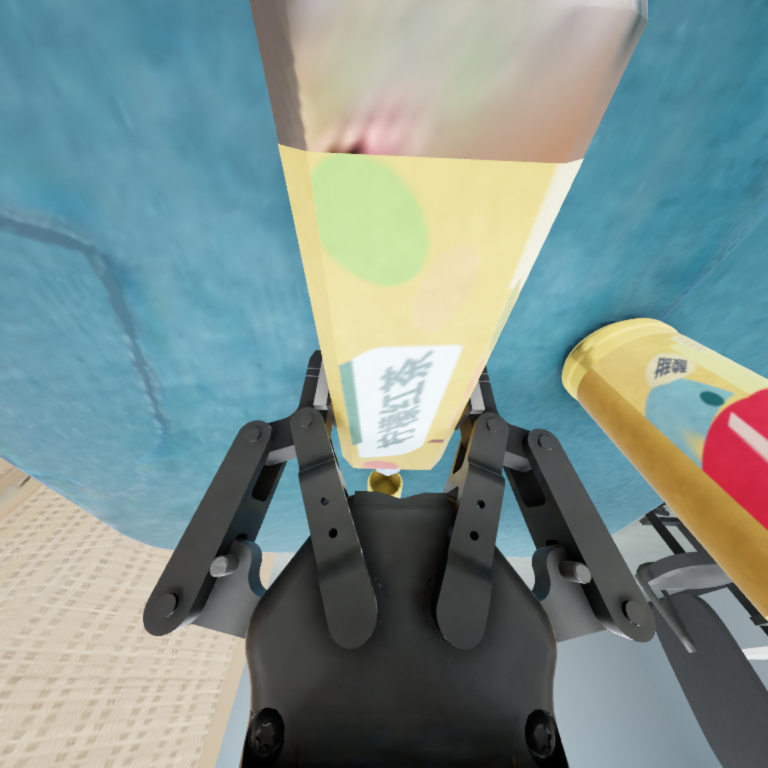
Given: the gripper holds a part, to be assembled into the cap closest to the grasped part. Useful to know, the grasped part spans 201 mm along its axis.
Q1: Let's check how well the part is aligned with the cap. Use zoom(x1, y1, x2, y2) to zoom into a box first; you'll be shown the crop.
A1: zoom(320, 380, 480, 540)
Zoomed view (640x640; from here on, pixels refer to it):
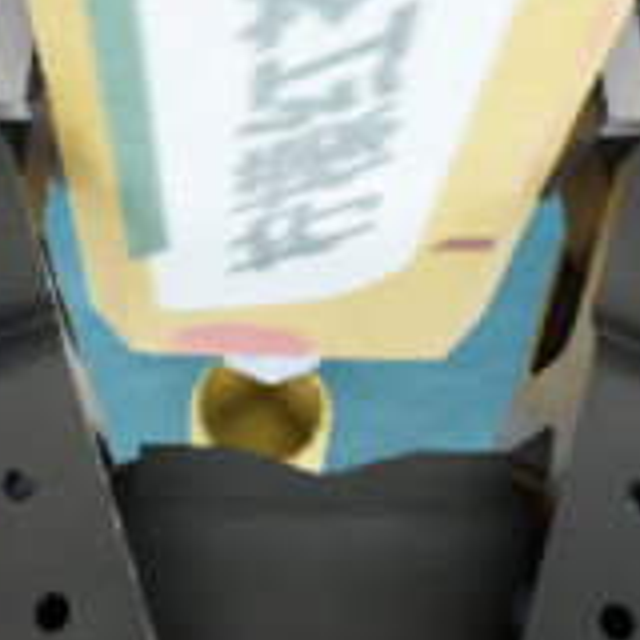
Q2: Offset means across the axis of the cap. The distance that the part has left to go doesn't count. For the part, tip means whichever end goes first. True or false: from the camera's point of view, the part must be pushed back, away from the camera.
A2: False
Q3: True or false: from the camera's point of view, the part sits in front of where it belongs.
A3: False
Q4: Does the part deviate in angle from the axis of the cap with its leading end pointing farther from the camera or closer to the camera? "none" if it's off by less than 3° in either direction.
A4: Farther
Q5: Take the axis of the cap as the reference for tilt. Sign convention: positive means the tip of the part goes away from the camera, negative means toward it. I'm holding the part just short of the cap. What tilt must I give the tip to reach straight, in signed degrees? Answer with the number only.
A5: -11
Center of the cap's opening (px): (260, 405)
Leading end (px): (271, 323)
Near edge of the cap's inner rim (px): (255, 464)
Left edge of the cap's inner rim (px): (199, 398)
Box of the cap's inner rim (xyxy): [200, 351, 321, 463]
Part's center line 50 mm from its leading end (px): (285, 190)
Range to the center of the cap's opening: 22.5 cm
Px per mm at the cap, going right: 4.8
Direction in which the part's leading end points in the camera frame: [-0.03, 0.65, 0.76]
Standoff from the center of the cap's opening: 24.2 mm
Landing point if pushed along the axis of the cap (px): (265, 390)
